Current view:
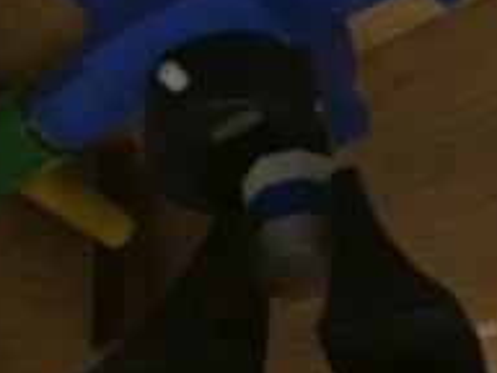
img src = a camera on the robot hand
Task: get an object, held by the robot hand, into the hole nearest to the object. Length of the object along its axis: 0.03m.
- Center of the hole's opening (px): (238, 165)
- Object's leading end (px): (290, 174)
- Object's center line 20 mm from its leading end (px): (299, 243)
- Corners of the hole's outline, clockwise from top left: (152, 157), (252, 106), (321, 173), (226, 215)
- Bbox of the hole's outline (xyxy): [152, 106, 321, 215]
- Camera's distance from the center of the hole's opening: 21.7 cm
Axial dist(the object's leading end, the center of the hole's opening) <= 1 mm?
Yes
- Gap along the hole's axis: 0.7 mm
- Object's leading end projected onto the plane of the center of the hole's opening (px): (290, 172)
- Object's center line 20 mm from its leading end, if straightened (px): (298, 243)
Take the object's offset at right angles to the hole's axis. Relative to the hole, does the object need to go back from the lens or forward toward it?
Forward toward the lens, 4.5 mm.
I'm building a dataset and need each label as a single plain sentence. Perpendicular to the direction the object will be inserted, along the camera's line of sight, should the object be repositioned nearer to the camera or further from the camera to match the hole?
It should be repositioned nearer to the camera.
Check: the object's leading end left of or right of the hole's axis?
Right
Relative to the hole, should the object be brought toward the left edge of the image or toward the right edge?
It should be brought toward the left edge.
